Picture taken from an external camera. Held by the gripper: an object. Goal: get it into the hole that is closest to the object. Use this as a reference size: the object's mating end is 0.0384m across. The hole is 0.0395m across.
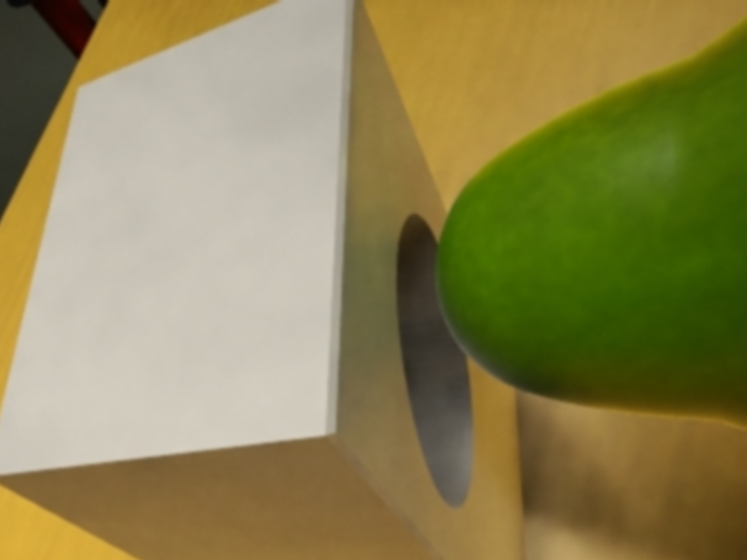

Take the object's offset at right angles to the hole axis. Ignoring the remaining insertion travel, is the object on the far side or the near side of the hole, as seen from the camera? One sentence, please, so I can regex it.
It is on the near side.

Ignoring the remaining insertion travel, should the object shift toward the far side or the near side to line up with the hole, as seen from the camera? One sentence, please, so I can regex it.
It should shift toward the far side.

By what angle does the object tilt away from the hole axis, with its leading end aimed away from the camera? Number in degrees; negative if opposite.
5

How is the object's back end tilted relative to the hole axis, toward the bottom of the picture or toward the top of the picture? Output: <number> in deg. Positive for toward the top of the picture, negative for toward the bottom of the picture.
-3

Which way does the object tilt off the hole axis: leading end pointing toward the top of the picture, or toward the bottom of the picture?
Up

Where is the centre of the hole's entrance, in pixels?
[440, 361]

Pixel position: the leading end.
[445, 285]

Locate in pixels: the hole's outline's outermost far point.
[465, 351]

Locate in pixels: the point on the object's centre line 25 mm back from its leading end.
[682, 247]

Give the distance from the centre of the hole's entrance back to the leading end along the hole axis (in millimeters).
3.2 mm

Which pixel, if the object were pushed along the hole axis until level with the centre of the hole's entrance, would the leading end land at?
[419, 290]
